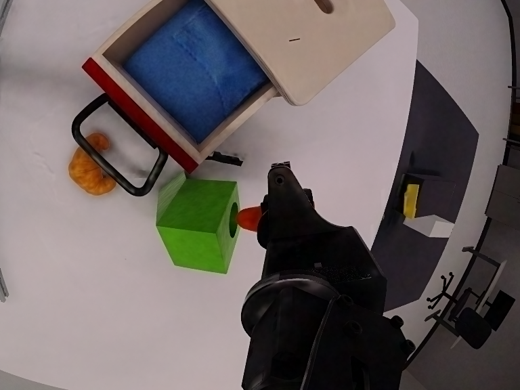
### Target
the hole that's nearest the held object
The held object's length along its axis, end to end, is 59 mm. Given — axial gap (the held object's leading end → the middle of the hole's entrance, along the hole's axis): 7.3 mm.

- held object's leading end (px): (236, 218)
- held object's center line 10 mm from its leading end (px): (248, 218)
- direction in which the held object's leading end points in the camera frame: [-0.99, -0.06, 0.12]
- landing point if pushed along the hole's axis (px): (226, 217)
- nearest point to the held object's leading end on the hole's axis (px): (242, 220)

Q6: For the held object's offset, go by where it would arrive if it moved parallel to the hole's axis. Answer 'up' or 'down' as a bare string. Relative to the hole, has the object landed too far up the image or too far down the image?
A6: up

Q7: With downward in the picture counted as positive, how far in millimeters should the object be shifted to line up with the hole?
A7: +1.9 mm

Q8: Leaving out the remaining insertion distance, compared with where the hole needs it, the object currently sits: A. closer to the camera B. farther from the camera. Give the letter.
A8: A
